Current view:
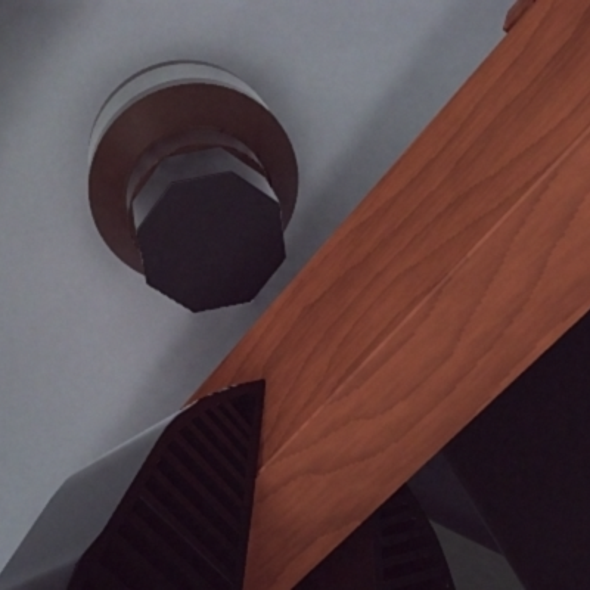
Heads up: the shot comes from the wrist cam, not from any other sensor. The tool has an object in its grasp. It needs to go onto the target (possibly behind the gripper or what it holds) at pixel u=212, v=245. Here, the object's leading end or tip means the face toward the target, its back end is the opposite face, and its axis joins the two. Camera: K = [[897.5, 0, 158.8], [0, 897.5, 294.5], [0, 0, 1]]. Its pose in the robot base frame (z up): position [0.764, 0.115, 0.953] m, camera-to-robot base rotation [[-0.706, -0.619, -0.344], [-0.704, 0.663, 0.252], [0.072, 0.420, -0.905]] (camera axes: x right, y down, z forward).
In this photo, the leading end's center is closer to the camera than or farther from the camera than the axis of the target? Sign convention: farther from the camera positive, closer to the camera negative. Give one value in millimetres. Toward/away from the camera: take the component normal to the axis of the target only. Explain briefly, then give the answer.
Leading end at [225, 351], target at [212, 245]
Gap along the axis ≈ 32.8 mm
Pushed straight on, it lands at [203, 277]
Its miss has a component of 27.6 px farther from the camera
Scale that way ≈ 4.38 px/mm
Offset = 27.6 / 4.38 = 6.3 mm
Answer: 6.3
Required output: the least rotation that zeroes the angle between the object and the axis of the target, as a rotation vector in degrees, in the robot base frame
[4, 9, 0]
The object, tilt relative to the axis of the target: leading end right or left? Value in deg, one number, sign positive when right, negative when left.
-1
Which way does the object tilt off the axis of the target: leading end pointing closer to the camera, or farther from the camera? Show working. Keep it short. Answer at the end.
If it were straight, the object would be seen about 30° from end-on
It's seen about 39° from end-on
Its back end leans 39 - 30 = 9° farther from the camera, so its leading end points closer to the camera
Answer: Closer
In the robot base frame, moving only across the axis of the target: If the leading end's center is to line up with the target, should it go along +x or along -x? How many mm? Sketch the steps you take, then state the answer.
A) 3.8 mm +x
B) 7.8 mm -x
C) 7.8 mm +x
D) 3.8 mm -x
Move right ≈ 3.7 mm, along [-0.47, -0.88, 0.00]
Move farther from the camera ≈ -6.3 mm, along [-0.88, 0.47, 0.00]
x: 3.7 × -0.47 + -6.3 × -0.88 = 3.8 mm
Answer: A
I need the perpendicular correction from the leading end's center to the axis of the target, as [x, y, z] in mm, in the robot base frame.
[3.8, -6.2, 0.0]
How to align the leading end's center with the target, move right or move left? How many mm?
Right, 3.7 mm
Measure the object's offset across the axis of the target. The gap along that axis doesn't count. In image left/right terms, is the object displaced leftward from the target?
Yes
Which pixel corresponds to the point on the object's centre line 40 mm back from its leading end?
[280, 523]
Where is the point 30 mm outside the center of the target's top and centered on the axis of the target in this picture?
[233, 308]
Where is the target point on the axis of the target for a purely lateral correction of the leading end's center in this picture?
[236, 315]
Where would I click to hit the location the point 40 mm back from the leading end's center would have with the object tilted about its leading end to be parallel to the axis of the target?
[265, 490]
